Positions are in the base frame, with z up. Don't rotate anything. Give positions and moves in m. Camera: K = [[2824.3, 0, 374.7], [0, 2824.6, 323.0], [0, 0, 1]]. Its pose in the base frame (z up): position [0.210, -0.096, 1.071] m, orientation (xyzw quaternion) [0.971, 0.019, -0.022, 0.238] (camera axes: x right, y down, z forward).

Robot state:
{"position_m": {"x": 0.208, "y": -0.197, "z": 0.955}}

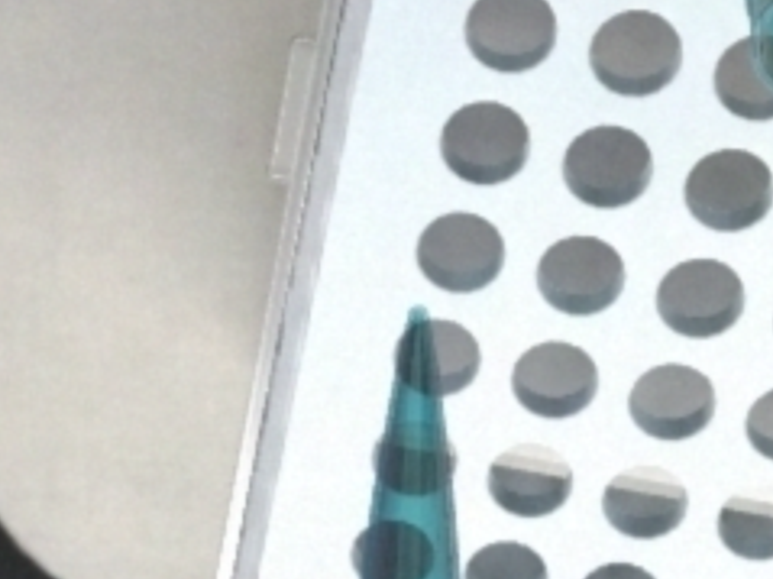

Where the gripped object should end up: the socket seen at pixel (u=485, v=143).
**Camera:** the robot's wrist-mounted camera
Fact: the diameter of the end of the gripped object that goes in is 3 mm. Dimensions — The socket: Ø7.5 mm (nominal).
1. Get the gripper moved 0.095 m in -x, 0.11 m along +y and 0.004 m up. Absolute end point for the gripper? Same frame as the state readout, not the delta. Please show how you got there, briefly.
Now at {"x": 0.208, "y": -0.197, "z": 0.955}
Move by {"x": -0.095, "y": 0.110, "z": 0.004}
x: 0.208 - 0.095 = 0.113
y: -0.197 + 0.110 = -0.087
z: 0.955 + 0.004 = 0.959
=> {"x": 0.113, "y": -0.087, "z": 0.959}
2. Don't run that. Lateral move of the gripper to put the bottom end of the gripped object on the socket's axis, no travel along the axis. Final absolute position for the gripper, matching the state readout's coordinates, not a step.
{"x": 0.212, "y": -0.197, "z": 0.955}
